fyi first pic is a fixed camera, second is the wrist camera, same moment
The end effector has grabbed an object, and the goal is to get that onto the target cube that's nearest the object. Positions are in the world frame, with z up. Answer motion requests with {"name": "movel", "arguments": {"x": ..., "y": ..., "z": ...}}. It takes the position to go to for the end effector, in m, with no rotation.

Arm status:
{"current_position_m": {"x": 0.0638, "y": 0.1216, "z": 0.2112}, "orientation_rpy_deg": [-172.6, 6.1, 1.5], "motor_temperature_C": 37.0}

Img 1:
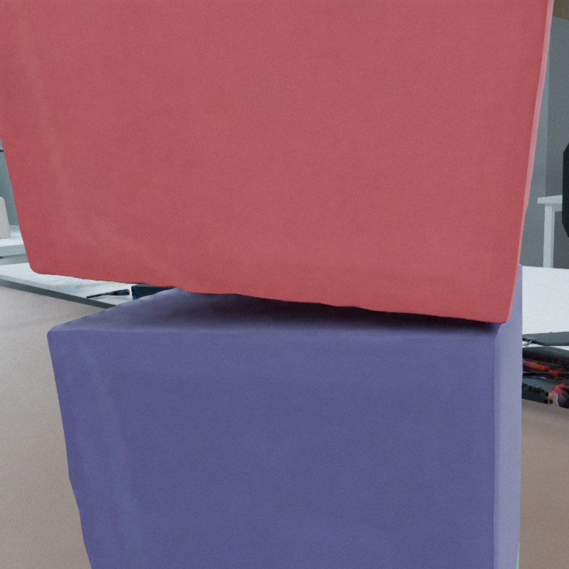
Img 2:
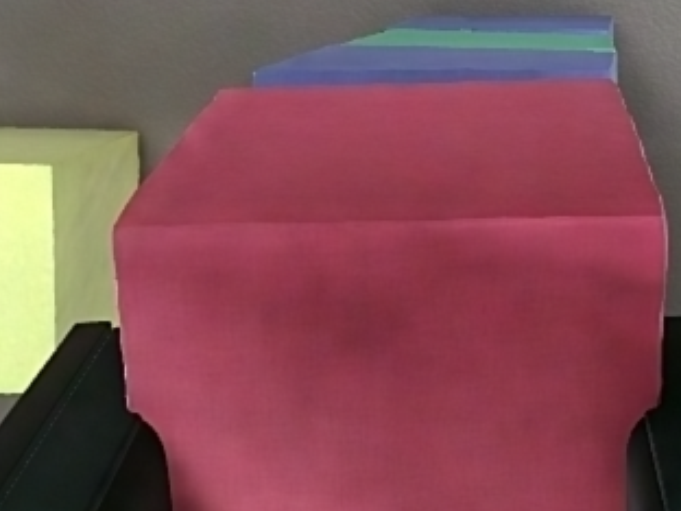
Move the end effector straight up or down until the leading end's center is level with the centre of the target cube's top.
{"name": "movel", "arguments": {"x": 0.0638, "y": 0.1216, "z": 0.2031}}
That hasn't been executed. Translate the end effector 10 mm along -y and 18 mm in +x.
{"name": "movel", "arguments": {"x": 0.0818, "y": 0.1116, "z": 0.2112}}
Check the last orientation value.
[-172.6, 6.1, 1.5]
